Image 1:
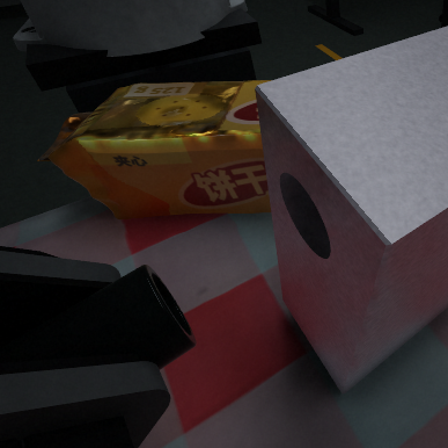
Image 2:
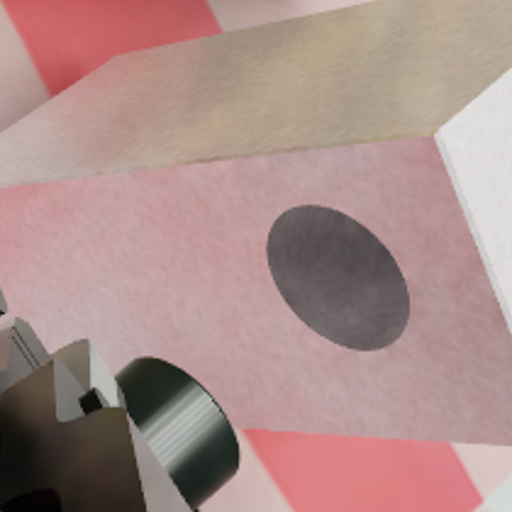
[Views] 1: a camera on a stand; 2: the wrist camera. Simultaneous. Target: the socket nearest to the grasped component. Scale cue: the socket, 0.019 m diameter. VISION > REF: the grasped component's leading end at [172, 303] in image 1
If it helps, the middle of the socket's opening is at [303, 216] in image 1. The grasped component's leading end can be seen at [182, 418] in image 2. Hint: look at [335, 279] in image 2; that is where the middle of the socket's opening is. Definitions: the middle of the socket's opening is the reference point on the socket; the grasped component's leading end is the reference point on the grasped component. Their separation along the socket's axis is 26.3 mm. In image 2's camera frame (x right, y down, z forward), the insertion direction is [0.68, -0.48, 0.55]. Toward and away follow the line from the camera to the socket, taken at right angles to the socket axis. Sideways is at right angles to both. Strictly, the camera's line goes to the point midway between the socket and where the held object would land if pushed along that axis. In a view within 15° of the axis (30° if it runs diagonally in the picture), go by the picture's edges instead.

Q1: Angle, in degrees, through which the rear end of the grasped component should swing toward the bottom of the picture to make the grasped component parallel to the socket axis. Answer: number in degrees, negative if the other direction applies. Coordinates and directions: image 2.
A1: 0
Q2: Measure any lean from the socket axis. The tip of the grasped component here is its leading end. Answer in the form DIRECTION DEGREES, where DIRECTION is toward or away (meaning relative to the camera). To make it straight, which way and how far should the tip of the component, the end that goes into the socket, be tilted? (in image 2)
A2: away 4
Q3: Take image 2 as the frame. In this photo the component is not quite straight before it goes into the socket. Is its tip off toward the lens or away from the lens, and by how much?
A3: Toward the lens, 4°
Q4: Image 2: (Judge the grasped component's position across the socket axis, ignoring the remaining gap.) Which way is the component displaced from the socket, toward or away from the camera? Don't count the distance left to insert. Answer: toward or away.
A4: away
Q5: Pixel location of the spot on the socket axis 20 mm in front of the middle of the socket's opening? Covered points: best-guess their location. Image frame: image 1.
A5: [202, 269]
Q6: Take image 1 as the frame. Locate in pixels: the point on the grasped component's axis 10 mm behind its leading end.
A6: [107, 344]
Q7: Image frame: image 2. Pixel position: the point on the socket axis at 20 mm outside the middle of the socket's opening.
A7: [229, 373]
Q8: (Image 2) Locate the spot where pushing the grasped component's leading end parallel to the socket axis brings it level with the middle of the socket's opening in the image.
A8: [324, 292]
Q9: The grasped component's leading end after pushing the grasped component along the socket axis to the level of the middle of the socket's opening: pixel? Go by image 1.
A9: [308, 229]
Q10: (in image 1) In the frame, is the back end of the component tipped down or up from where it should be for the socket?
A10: down
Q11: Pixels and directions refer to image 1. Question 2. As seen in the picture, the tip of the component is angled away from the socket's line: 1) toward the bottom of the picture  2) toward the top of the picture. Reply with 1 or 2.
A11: 2
